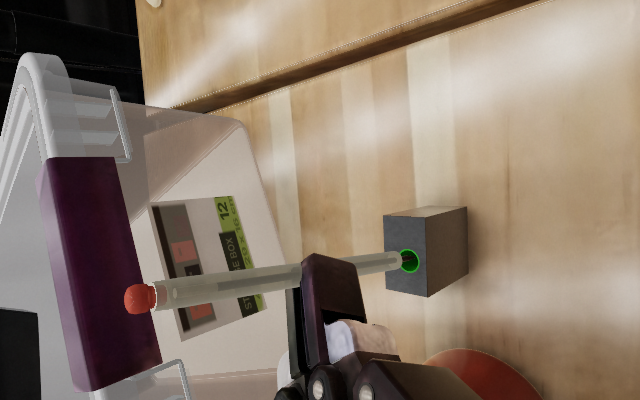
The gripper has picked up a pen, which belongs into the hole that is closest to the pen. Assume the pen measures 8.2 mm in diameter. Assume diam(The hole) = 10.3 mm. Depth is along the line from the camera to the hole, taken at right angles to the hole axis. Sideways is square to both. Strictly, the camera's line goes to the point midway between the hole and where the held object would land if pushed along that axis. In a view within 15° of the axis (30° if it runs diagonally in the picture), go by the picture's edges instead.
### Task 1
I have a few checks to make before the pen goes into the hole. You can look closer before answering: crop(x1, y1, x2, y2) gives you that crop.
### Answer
crop(350, 210, 450, 310)
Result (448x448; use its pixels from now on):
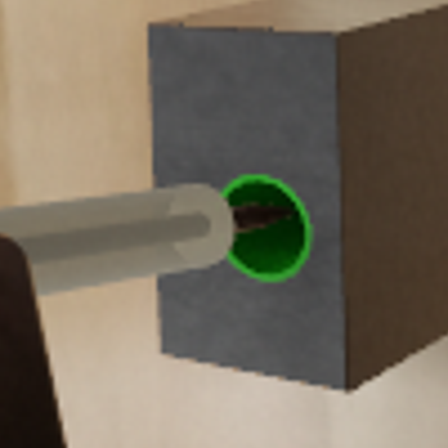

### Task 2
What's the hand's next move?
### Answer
Tilt the pen's back end 8 deg down in the image, pivoting on its leading end. Move the pen 4.5 mm farther from the camera. Then push it straight in.
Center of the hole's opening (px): (262, 227)
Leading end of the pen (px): (290, 211)
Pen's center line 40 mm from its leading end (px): (40, 248)
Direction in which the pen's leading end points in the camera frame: [0.74, 0.02, 0.68]
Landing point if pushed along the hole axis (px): (293, 210)
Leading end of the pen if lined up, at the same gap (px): (259, 228)
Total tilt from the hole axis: 8 deg
